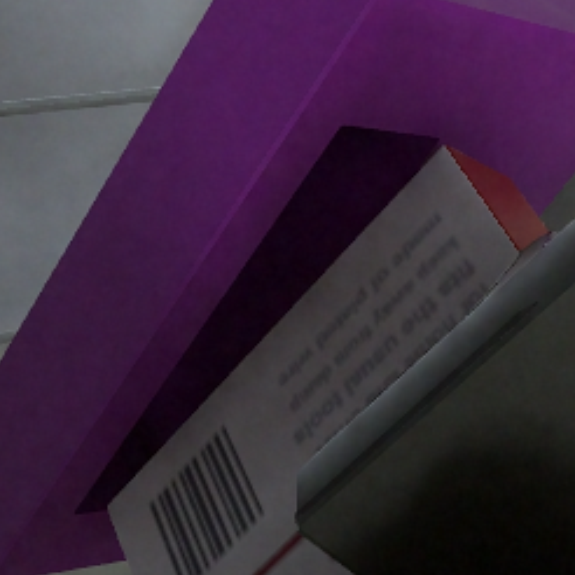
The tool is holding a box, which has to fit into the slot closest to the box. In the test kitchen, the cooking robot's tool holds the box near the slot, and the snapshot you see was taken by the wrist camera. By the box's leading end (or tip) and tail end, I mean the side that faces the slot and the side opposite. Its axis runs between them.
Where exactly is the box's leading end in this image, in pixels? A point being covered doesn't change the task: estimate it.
[299, 348]

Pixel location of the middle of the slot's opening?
[244, 339]

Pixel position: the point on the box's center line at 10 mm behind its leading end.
[330, 409]

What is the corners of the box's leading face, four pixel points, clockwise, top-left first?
[443, 142], [510, 176], [180, 516], [104, 506]

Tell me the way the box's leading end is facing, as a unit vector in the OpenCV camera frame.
[-0.41, -0.70, 0.58]

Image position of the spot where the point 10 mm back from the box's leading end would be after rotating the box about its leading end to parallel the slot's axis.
[338, 410]

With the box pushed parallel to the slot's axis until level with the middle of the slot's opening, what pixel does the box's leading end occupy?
[280, 319]

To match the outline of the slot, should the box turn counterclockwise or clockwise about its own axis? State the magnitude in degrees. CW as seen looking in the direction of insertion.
Counterclockwise, 10°

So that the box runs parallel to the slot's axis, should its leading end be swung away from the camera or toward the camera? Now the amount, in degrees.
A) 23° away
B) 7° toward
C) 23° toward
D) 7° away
B

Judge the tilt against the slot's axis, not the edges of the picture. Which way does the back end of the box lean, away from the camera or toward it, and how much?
Toward the camera, 7 degrees.

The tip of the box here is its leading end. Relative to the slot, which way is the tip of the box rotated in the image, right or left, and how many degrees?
Right, 4 degrees

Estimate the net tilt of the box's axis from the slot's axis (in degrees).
8°
